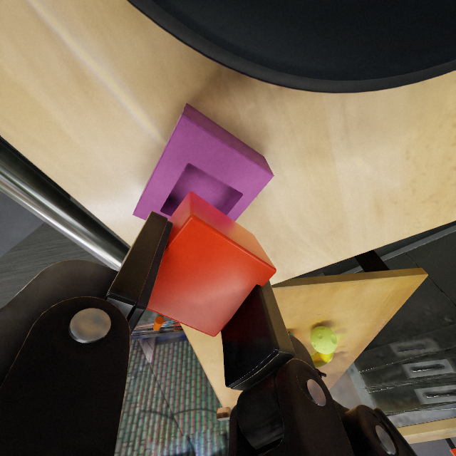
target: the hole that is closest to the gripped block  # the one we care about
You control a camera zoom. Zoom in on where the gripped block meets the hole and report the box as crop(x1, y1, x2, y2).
crop(120, 70, 390, 340)
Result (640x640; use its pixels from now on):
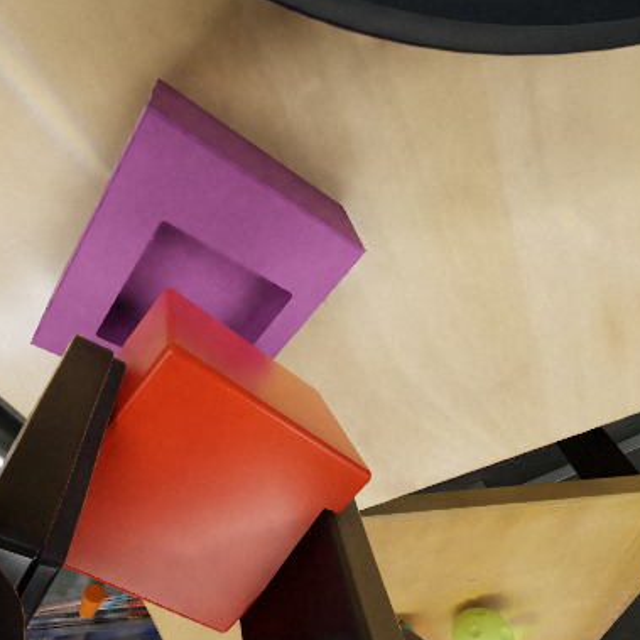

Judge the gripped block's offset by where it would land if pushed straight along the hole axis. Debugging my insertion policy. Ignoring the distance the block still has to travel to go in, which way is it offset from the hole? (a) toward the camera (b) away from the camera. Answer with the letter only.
a

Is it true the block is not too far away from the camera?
Yes

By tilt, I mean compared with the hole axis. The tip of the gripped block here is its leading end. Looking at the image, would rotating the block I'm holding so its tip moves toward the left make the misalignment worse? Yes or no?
Yes

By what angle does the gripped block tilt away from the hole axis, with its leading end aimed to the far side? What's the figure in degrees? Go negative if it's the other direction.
+16

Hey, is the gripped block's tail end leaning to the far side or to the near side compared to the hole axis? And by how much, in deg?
16 degrees to the near side

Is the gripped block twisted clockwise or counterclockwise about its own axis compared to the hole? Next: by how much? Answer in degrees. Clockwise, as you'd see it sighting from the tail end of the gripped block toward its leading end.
7 degrees clockwise

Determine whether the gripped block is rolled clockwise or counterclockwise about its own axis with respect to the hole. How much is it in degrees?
7 degrees clockwise

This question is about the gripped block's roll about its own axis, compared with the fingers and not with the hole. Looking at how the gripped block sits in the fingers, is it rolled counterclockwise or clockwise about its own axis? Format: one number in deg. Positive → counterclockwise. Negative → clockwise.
-6

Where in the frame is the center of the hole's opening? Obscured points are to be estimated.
[193, 315]

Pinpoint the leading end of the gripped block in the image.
[191, 413]

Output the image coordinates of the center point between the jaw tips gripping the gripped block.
[193, 435]

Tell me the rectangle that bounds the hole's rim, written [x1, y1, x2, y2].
[94, 218, 294, 390]

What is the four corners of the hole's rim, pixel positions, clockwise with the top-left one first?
[162, 218], [294, 294], [217, 390], [94, 335]

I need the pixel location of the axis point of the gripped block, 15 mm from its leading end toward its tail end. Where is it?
[196, 461]

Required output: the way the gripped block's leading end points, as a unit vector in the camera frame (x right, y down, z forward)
[-0.17, -0.40, 0.90]

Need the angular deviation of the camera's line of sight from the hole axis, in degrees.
33

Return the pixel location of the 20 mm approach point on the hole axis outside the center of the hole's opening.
[191, 369]

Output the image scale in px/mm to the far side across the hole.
3.6

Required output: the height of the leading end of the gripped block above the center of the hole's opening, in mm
36

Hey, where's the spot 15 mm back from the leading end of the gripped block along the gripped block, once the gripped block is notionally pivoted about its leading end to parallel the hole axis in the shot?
[188, 482]

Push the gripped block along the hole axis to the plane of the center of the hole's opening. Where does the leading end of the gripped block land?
[195, 302]

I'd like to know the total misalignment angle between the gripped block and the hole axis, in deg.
17
